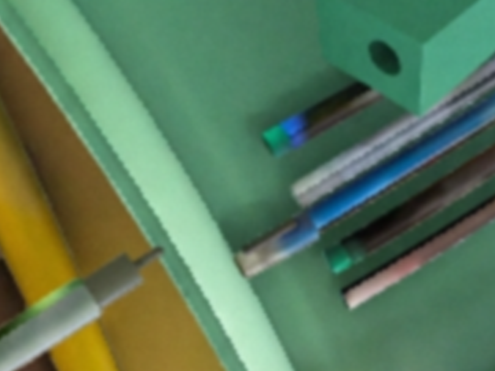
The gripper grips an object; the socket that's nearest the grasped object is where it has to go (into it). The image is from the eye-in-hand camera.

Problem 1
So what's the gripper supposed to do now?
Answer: Tilt the object's back end 4° toward the bottom of the picture and 9° to the near side, pivoting on its leading end. Move the object 3.1 mm toward the top of the picture and 3.4 mm to the far side. Then slide it straight in.
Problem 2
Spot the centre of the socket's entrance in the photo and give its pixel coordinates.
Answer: (384, 58)
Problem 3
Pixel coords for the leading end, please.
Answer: (163, 247)
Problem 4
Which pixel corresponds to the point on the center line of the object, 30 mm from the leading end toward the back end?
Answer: (45, 324)
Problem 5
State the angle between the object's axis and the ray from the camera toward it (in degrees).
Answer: 84°
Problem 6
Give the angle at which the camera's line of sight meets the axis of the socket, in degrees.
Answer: 52°
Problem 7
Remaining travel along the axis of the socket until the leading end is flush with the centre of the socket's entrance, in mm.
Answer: 79.3 mm
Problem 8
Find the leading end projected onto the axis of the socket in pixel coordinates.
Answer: (151, 238)
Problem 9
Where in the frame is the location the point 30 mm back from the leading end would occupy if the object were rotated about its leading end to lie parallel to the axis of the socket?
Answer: (51, 334)
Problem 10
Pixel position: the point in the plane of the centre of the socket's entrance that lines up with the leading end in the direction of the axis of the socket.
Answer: (398, 63)
